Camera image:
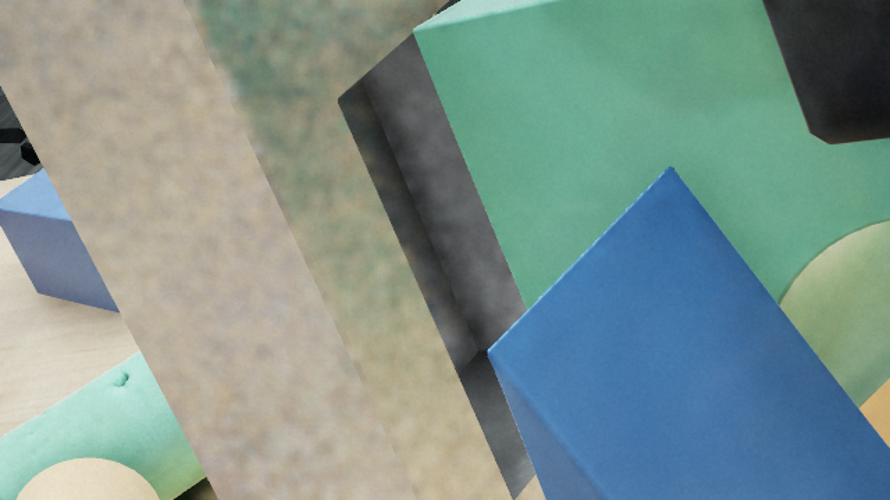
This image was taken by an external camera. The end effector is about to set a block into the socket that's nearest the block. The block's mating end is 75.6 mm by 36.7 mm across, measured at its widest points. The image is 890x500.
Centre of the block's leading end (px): [578, 205]
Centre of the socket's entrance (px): [495, 243]
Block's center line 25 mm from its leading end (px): [699, 195]
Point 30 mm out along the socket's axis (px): [646, 246]
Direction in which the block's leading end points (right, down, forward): [-0.65, 0.04, 0.76]
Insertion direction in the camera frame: [-0.76, -0.02, 0.65]
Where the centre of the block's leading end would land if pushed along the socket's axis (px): [473, 205]

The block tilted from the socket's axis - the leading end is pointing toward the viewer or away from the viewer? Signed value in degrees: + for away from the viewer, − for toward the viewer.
8.8

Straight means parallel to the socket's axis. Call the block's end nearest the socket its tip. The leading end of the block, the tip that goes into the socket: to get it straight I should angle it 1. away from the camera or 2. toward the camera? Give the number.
2

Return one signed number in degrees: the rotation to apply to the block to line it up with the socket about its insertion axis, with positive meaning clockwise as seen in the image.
-6.7

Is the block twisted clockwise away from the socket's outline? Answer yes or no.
Yes

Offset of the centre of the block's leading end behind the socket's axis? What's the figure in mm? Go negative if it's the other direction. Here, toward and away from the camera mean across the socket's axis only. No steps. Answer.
-5.8

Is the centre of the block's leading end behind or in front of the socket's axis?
In front

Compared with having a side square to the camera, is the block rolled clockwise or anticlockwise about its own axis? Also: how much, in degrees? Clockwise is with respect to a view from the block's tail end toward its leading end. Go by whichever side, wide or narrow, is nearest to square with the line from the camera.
Anticlockwise, 23.2°
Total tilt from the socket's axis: 9.4°
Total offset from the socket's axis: 8.5 mm
